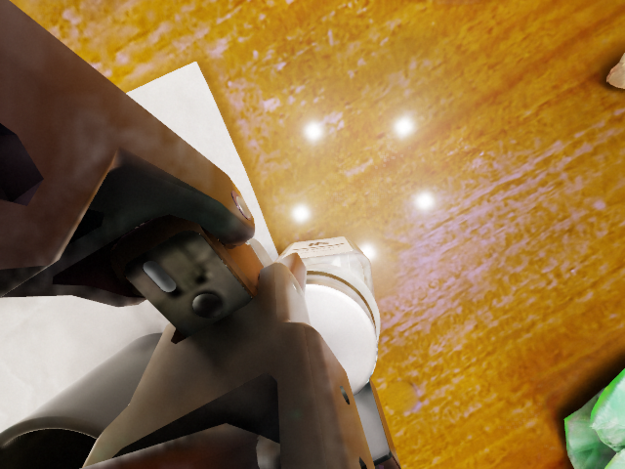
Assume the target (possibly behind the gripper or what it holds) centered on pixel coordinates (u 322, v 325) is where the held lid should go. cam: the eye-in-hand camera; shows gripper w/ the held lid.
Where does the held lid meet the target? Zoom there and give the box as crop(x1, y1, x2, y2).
crop(190, 190, 460, 460)
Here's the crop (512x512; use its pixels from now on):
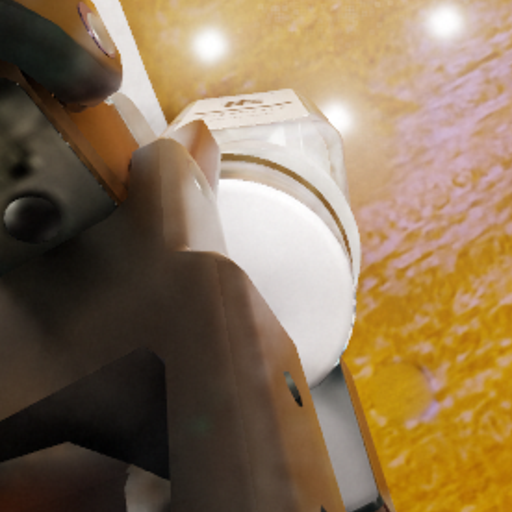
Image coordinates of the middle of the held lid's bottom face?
[229, 270]
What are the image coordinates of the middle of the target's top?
[251, 257]
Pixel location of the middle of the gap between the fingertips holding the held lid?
[223, 274]
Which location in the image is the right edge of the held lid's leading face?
[351, 278]
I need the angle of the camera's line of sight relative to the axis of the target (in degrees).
19°
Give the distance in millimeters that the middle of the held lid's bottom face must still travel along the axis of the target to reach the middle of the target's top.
2 mm
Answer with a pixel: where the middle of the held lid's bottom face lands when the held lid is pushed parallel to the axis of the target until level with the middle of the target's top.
[229, 265]
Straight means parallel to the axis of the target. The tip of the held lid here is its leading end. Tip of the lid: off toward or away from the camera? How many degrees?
Toward, 4°
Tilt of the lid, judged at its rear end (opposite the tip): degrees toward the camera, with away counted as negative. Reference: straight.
-4°
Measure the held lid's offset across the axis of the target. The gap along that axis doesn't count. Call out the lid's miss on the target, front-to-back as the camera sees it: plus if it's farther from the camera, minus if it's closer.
+2 mm
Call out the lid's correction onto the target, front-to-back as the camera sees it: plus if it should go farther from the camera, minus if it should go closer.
-2 mm
